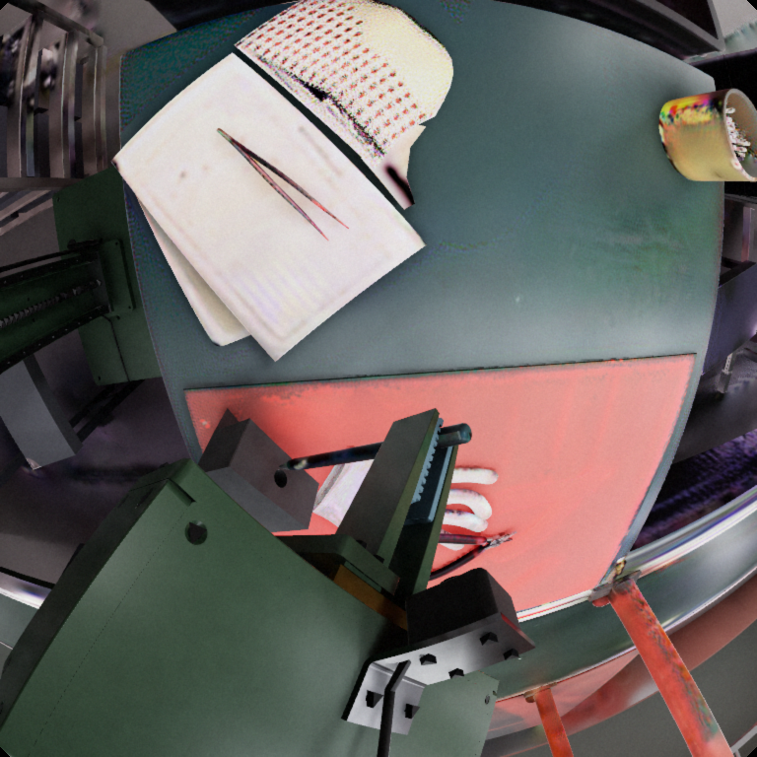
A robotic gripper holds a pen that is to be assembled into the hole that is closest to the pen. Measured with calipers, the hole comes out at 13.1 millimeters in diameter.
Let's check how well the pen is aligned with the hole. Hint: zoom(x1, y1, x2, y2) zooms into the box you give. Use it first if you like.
zoom(220, 400, 320, 500)
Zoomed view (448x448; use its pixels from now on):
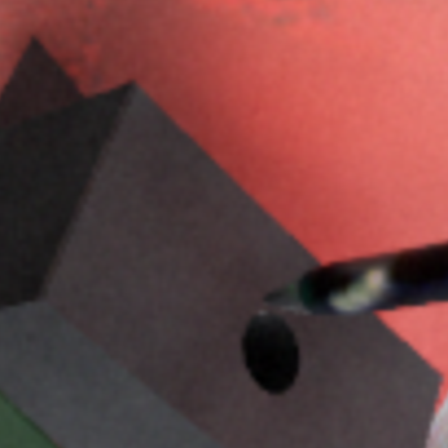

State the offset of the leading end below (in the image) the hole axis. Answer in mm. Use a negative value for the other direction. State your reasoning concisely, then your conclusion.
Leading end at (268, 299), hole at (271, 352)
Gap along the axis ≈ 4.8 mm
Pushed straight in, it lands at (245, 304)
Its miss has a component of 52.2 px up in the image
Scale that way ≈ 6.49 px/mm
Offset = 52.2 / 6.49 = 8.0 mm
Answer: -8.0

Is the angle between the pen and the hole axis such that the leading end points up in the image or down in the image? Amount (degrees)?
Up, 3°

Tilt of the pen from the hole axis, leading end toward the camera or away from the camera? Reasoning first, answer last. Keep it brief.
Leading end at (268, 299)
30 mm back along its center line: (384, 281)
If it were straight, that would be at (419, 263)
The difference has a component of 32.9 px toward the camera
At about 4.29 px/mm, that's 32.9 / 4.29 = 7.7 mm
Its back end leans asin(7.7 / 30) = 15° that way, so its leading end points away from the camera
Answer: Away

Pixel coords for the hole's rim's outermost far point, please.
(298, 346)

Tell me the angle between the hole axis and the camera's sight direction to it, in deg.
48°

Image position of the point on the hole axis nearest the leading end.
(293, 348)

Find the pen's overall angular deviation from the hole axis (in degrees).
15°
